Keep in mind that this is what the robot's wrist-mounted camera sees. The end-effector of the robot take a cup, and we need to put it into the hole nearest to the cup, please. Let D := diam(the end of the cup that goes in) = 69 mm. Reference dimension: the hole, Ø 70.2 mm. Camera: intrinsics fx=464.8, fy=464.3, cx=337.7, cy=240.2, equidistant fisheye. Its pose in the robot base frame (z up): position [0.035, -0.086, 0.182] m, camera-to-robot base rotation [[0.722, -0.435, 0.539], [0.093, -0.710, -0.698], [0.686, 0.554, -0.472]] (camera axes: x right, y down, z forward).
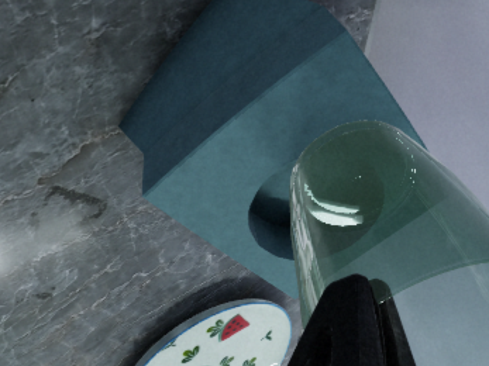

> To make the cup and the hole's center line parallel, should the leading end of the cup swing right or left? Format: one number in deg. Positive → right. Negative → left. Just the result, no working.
-1

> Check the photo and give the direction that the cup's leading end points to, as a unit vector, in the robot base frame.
[0.47, 0.00, -0.88]

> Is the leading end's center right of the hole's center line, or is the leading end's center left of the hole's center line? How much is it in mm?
22.4 mm right

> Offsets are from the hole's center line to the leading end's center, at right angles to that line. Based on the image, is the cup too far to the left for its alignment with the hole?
No

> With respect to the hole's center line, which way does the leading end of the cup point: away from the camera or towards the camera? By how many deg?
1° away

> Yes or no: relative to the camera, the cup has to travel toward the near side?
No

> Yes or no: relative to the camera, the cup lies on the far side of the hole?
No

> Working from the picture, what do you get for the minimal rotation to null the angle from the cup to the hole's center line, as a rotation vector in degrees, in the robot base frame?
[0, 1, 0]

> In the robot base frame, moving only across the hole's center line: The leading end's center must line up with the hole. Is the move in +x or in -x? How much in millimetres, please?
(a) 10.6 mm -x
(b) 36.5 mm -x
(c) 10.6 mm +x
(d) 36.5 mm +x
a

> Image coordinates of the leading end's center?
[354, 176]

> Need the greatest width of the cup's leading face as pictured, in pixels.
132

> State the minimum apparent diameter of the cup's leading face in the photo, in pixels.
99

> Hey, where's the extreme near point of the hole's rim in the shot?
[292, 160]

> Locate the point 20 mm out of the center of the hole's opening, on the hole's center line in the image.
[329, 238]

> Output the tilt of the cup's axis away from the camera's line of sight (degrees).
41

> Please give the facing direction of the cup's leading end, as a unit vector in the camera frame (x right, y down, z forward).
[-0.27, -0.69, 0.67]

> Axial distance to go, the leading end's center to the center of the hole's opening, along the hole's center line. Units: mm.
10.8 mm

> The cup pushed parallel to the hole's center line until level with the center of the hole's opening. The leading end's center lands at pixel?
[347, 162]

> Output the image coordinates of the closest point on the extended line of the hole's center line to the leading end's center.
[324, 225]

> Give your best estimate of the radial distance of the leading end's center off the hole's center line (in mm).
30.8
